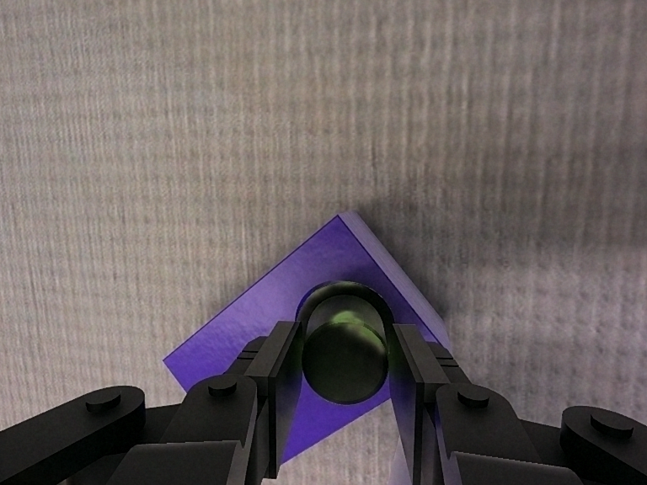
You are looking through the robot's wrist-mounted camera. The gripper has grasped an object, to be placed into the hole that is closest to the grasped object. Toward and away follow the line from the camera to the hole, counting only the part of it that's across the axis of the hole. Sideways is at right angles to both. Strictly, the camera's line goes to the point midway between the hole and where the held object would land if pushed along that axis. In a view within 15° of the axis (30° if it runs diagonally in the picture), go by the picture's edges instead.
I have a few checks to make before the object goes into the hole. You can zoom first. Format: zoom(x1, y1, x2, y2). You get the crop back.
zoom(220, 190, 460, 430)
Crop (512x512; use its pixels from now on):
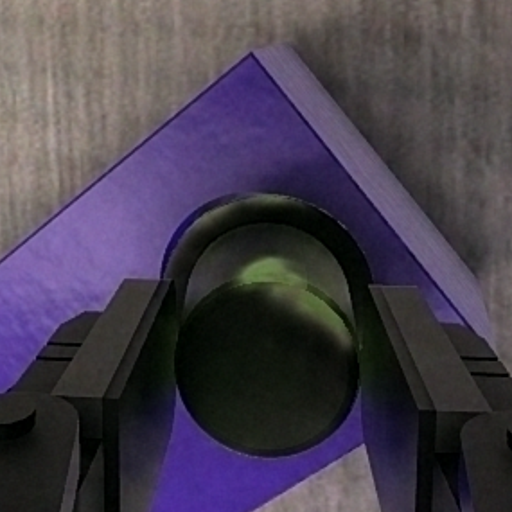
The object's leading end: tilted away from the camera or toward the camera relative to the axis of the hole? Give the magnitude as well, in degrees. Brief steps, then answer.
Leading end at (267, 298)
20 mm back along its center line: (267, 345)
If it were straight, that would be at (240, 352)
The difference has a component of 18.1 px toward the camera
At about 6.76 px/mm, that's 18.1 / 6.76 = 2.7 mm
Its rear end leans asin(2.7 / 20) = 8° that way, so its leading end points away from the camera
Final answer: Away, 8°
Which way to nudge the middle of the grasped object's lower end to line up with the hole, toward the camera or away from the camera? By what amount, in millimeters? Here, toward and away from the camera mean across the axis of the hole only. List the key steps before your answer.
Leading end at (267, 298), hole at (256, 291)
Gap along the axis ≈ 13.1 mm
Pushed straight in, it lands at (280, 271)
Its miss has a component of 29.4 px toward the camera
Scale that way ≈ 5.2 px/mm
Offset = 29.4 / 5.2 = 5.7 mm
Final answer: Away, 5.7 mm
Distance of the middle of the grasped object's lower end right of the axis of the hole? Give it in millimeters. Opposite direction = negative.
2.1
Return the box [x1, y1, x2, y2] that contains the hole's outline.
[159, 192, 360, 387]
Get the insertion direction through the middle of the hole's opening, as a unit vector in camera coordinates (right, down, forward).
[0.24, -0.13, 0.96]
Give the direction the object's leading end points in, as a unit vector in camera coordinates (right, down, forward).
[0.06, -0.07, 1.00]
